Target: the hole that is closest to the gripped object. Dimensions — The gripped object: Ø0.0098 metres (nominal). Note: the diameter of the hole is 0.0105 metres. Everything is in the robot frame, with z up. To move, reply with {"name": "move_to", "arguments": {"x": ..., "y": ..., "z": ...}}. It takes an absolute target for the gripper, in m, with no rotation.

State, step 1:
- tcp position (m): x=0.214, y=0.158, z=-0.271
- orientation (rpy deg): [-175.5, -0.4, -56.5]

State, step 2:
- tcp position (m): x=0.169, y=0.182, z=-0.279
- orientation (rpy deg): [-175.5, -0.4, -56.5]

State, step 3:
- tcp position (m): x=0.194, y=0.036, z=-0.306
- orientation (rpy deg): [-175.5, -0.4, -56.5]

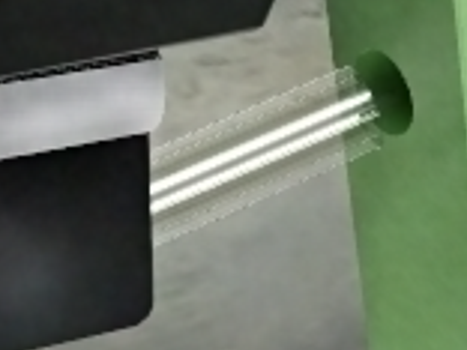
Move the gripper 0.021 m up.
{"name": "move_to", "arguments": {"x": 0.194, "y": 0.036, "z": -0.285}}
